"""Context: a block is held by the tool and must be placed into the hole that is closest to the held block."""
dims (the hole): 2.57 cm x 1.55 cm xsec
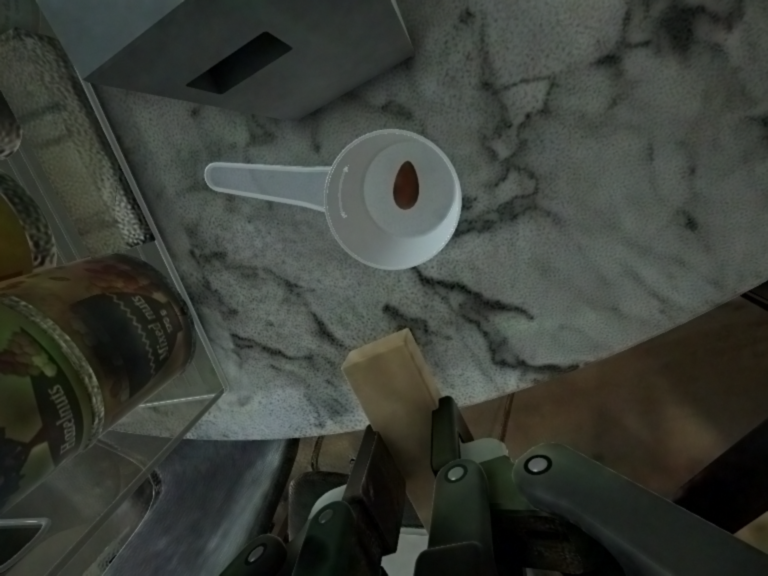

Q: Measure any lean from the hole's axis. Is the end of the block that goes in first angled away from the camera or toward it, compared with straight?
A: away
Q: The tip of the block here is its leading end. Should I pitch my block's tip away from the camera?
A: No.
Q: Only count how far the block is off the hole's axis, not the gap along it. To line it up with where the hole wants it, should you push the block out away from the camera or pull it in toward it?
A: Pull in
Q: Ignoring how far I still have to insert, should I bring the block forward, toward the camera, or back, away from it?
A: I should bring it forward.
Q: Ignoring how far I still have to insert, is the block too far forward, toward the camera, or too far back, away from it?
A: It's too far back.
